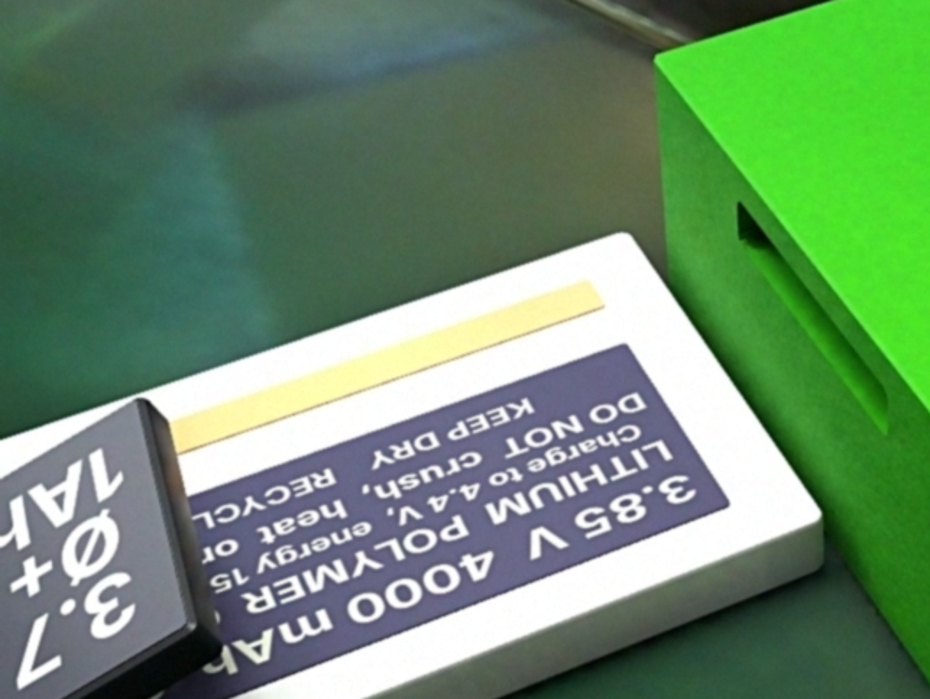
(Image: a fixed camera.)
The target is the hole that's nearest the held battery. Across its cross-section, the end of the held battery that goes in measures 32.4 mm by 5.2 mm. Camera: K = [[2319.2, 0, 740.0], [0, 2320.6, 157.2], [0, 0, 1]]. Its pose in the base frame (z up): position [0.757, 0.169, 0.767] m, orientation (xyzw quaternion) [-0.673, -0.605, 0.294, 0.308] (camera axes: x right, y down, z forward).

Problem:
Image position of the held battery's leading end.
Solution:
(183, 515)

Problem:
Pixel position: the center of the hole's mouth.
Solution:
(808, 312)

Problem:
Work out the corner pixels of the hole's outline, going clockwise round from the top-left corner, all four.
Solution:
(736, 196), (888, 392), (887, 439), (738, 241)

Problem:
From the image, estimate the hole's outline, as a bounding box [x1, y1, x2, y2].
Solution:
[736, 196, 888, 439]

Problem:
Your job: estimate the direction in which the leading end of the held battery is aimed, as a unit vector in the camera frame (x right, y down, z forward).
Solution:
[0.86, -0.51, 0.00]

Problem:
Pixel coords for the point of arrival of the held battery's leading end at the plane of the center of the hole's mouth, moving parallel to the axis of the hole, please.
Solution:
(794, 300)

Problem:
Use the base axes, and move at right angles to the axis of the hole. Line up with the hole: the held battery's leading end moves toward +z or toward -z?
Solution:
+z

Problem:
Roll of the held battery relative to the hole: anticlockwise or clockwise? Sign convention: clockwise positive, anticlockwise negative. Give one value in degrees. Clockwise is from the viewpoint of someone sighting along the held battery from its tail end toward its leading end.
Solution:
-1

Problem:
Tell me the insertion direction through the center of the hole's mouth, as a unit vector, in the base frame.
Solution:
[-0.35, 0.94, 0.00]

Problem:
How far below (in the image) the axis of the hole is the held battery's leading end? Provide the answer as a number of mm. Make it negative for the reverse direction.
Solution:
-1.7

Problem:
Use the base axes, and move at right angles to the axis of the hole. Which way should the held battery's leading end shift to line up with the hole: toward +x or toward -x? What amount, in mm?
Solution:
2.9 mm +x

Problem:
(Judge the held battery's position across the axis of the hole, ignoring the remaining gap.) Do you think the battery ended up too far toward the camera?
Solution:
No

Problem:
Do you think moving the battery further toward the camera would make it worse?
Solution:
No

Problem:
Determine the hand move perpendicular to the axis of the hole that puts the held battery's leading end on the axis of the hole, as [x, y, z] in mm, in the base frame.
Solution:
[2.9, 1.1, 0.9]

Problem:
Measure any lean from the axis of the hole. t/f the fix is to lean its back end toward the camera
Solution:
true

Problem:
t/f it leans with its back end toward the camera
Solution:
false

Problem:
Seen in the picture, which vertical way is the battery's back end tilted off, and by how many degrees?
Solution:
Down, 11°
